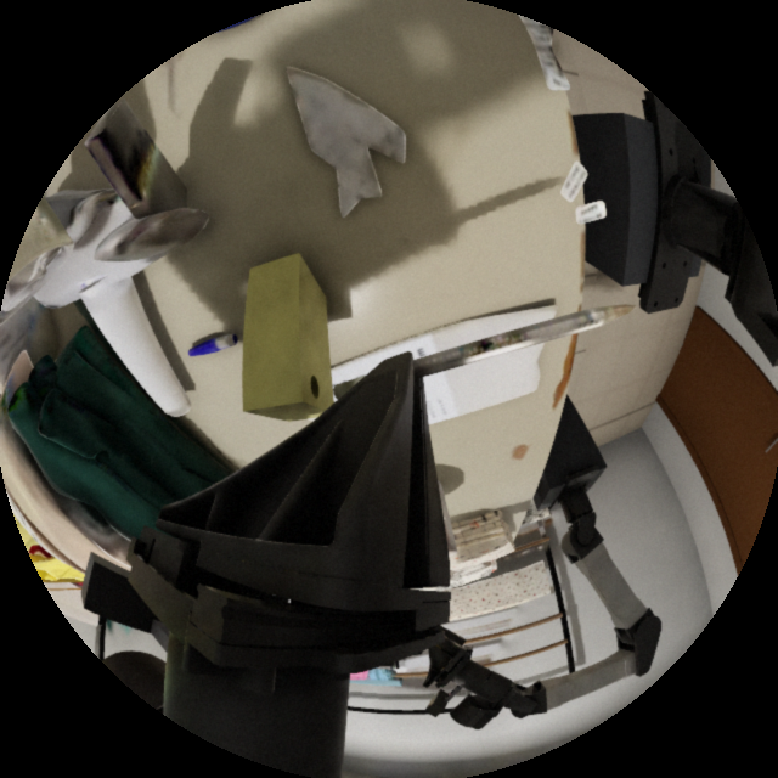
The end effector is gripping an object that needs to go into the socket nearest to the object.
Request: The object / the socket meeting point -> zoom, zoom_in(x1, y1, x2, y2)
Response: zoom_in(280, 330, 410, 460)
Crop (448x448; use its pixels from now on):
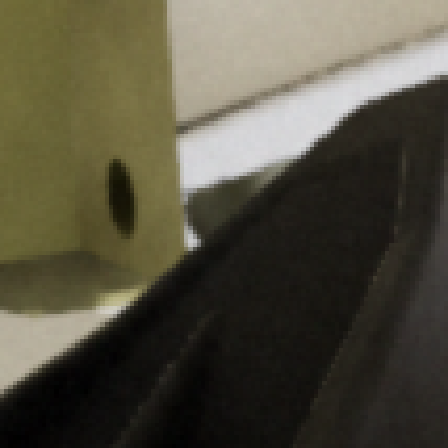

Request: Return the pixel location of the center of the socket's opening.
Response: (122, 198)

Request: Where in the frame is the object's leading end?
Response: (203, 217)

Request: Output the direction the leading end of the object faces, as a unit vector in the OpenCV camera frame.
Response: [-0.88, 0.25, 0.40]

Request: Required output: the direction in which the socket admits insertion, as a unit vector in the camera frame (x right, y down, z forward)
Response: [-0.99, 0.16, 0.06]

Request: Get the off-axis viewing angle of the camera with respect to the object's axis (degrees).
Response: 56

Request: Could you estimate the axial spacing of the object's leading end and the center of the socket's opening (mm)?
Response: 9.8

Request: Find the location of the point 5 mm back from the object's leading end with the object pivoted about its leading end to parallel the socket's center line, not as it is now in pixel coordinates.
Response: (241, 211)

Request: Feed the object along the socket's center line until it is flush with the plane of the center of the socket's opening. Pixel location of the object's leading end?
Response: (130, 229)

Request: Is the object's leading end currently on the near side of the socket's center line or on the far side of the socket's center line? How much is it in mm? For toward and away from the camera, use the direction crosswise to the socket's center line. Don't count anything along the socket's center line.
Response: 1.3 mm to the far side

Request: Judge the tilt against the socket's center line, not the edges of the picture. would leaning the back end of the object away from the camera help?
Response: yes

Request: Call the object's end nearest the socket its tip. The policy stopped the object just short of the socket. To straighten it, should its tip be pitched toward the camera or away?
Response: Its tip should be pitched toward the camera.

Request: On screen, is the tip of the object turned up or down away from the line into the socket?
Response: down
